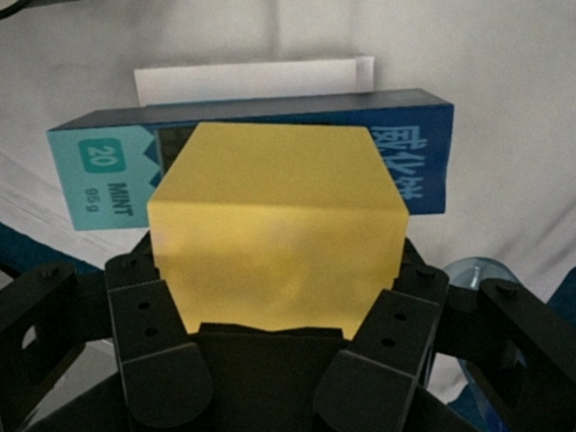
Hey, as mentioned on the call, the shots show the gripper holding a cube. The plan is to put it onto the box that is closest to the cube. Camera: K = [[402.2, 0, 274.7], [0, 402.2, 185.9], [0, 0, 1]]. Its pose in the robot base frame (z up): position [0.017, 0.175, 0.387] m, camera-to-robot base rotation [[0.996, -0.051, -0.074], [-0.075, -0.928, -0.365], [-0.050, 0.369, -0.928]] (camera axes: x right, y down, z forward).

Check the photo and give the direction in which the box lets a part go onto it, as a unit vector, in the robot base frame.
[0.00, 0.00, -1.00]
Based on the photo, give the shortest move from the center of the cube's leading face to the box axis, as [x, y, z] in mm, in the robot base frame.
[-15.2, 8.8, 0.0]
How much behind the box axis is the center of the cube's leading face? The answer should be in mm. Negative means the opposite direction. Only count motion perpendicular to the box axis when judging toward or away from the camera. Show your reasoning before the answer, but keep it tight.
Leading end at [280, 197], box at [247, 173]
Gap along the axis ≈ 10.7 mm
Pushed straight on, it lands at [280, 189]
Its miss has a component of 8.4 px away from the viewer
Scale that way ≈ 1.94 px/mm
Offset = 8.4 / 1.94 = 4.3 mm
=> 4.3
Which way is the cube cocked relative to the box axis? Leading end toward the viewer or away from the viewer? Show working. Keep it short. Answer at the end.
If it were straight, the cube would be seen about 23° from end-on
It's seen about 28° from end-on
Its tail end leans 28 - 23 = 5° away from the viewer, so its leading end points toward the viewer
=> toward
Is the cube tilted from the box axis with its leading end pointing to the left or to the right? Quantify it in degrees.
left, 2°
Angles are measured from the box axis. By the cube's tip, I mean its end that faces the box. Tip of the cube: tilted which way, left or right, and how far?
2° to the left
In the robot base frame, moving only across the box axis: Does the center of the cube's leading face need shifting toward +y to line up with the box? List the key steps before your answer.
Move to the right ≈ -17.0 mm, along [0.96, -0.27, 0.00]
Move away from the viewer ≈ -4.3 mm, along [-0.27, -0.96, 0.00]
y: -17.0 × -0.27 + -4.3 × -0.96 = 8.7 mm
=> yes
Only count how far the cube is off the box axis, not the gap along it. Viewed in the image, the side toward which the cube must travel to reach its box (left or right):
Left
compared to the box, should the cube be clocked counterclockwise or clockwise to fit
counterclockwise
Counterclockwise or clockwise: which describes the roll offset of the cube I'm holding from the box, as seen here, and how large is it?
Clockwise, 6°.
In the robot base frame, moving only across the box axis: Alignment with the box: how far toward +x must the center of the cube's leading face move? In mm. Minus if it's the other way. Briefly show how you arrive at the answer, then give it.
Move to the right ≈ -17.0 mm, along [0.96, -0.27, 0.00]
Move away from the viewer ≈ -4.3 mm, along [-0.27, -0.96, 0.00]
x: -17.0 × 0.96 + -4.3 × -0.27 = -15.2 mm
=> -15.2
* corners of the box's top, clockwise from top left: [43, 130], [456, 103], [446, 215], [73, 232]
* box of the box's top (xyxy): [43, 103, 456, 232]
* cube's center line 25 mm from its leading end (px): [278, 226]
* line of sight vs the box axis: 21°
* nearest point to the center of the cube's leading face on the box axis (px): [245, 181]
